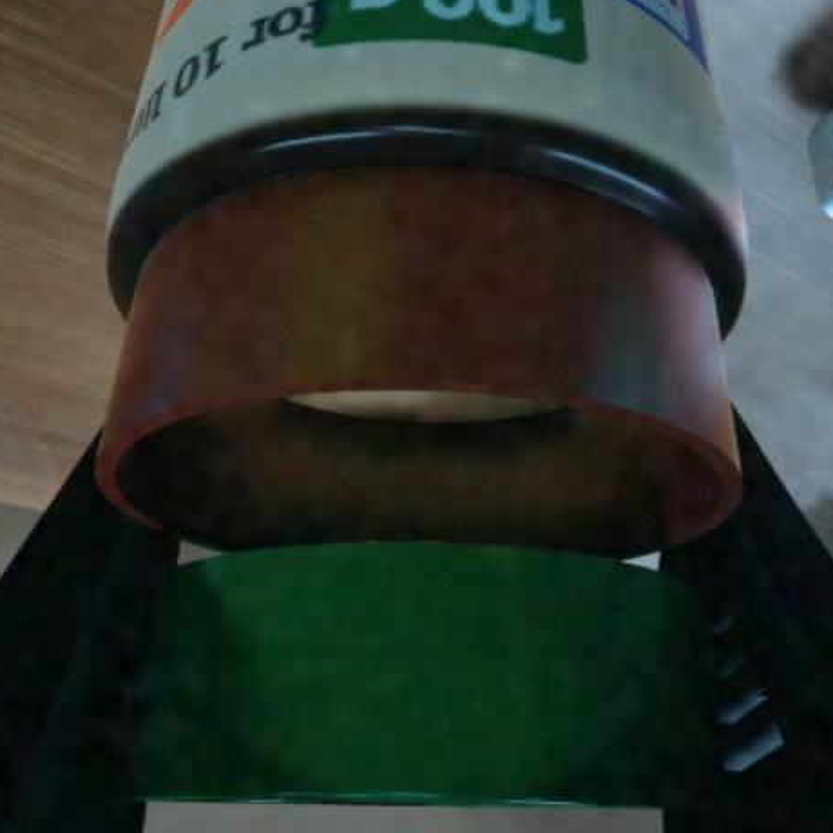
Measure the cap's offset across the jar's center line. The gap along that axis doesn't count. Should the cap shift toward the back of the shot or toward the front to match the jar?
Toward the front
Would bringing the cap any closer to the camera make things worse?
No
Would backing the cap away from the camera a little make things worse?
Yes
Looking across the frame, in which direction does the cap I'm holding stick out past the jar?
To the right.
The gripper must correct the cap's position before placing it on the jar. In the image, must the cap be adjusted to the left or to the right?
To the left
